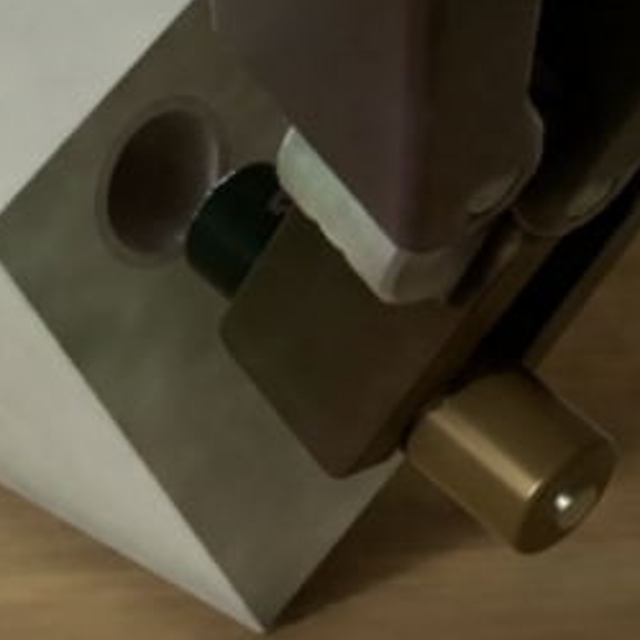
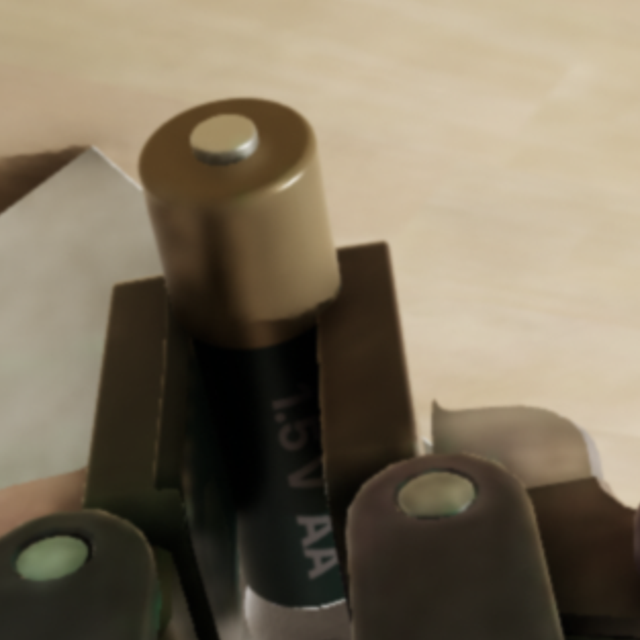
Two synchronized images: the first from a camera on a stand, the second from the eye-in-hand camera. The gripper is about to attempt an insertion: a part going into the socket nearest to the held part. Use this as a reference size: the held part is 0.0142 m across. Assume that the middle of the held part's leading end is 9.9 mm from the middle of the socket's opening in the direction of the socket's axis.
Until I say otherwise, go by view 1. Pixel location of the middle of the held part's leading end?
(229, 213)
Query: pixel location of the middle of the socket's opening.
(164, 183)
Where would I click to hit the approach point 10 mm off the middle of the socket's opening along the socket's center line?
(229, 212)
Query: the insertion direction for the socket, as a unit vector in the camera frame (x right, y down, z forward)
[-0.72, -0.36, 0.59]
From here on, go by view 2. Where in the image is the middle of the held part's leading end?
(312, 558)
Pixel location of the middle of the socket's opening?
(322, 599)
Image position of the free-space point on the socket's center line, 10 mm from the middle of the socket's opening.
(314, 559)
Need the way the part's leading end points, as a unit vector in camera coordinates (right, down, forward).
[0.12, 0.75, 0.65]
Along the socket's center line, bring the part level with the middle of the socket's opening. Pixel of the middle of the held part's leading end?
(320, 598)
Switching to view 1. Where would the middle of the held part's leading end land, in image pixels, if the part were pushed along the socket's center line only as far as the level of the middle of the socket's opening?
(165, 184)
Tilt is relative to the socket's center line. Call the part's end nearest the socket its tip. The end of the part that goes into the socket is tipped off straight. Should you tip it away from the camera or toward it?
away
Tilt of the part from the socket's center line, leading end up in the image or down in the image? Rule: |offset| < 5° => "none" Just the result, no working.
up
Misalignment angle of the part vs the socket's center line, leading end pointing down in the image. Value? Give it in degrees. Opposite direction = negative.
-14
